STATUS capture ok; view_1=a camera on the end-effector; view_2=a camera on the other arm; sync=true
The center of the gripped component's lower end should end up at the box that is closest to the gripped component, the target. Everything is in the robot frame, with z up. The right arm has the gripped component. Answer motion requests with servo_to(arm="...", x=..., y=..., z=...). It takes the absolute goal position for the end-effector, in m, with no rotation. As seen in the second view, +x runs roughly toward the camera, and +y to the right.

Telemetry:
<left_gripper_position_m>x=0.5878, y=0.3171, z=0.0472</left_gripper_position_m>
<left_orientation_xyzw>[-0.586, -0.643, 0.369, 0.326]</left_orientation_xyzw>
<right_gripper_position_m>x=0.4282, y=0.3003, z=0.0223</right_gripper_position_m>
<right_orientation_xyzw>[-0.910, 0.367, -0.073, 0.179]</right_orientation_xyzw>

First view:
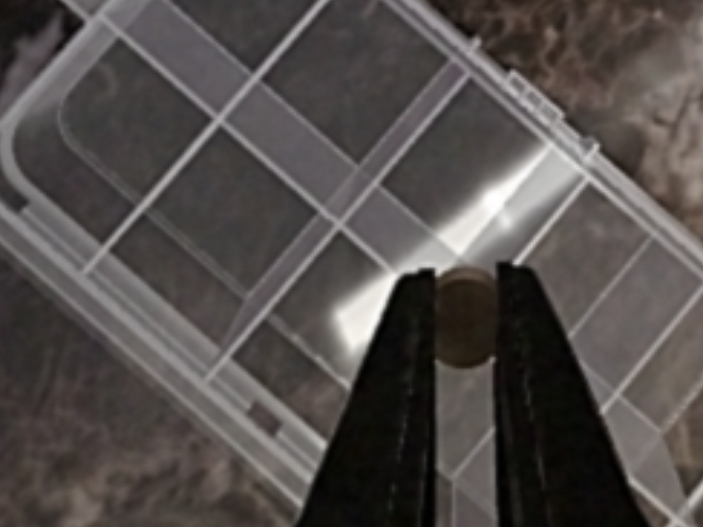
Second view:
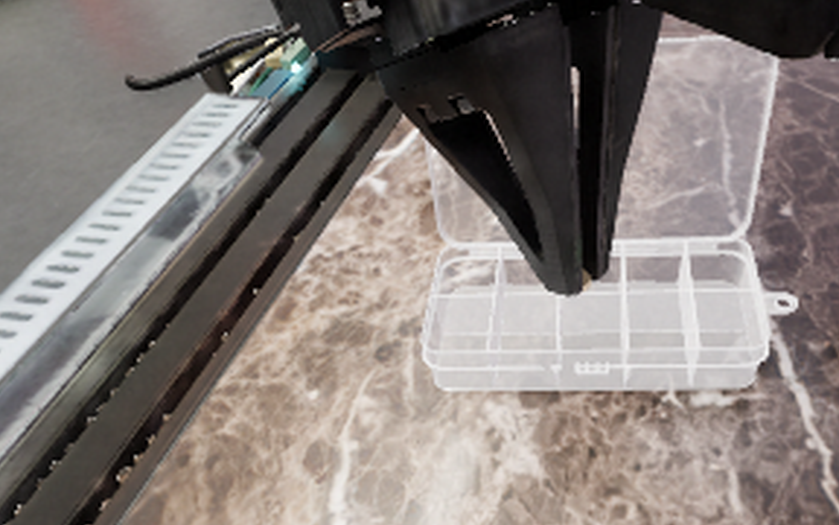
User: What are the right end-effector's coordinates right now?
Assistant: x=0.4282, y=0.3003, z=0.0223

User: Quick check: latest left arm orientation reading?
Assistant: [-0.586, -0.643, 0.369, 0.326]
